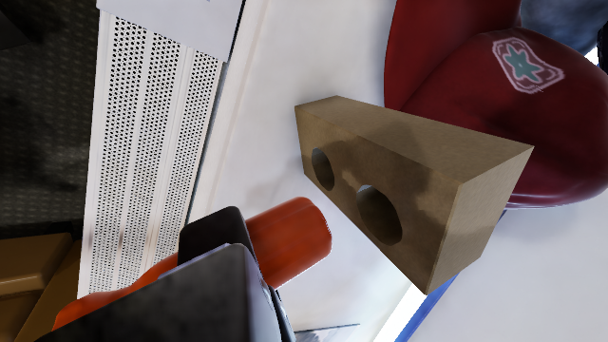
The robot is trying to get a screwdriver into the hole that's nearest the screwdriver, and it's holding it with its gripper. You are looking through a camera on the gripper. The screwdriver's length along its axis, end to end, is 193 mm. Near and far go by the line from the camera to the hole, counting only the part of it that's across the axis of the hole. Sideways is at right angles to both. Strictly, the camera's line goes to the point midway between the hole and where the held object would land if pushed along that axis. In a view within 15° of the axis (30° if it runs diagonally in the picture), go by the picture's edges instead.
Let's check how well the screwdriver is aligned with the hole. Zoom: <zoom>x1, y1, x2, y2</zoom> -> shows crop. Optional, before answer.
<zoom>210, 90, 450, 330</zoom>
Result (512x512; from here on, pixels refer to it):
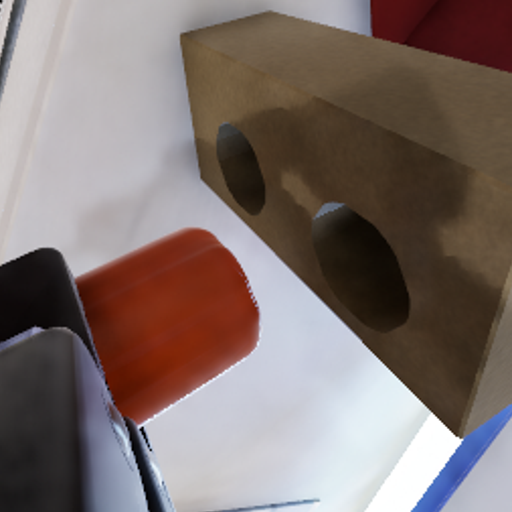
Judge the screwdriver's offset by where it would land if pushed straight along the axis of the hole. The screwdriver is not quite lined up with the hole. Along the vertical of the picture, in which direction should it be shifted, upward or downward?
Downward
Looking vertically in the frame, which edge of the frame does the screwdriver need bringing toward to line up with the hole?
The bottom edge
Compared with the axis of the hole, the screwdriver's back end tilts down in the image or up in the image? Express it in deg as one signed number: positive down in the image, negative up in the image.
4
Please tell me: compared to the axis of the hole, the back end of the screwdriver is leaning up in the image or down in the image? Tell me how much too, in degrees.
down, 4 degrees
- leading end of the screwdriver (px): (231, 282)
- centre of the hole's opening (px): (354, 267)
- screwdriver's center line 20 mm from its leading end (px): (145, 329)
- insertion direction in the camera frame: [0.89, -0.33, 0.31]
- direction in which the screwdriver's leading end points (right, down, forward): [0.86, -0.37, 0.35]
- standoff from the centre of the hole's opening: 28.1 mm
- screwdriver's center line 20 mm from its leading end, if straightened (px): (142, 323)
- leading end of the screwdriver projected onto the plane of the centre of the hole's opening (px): (337, 232)
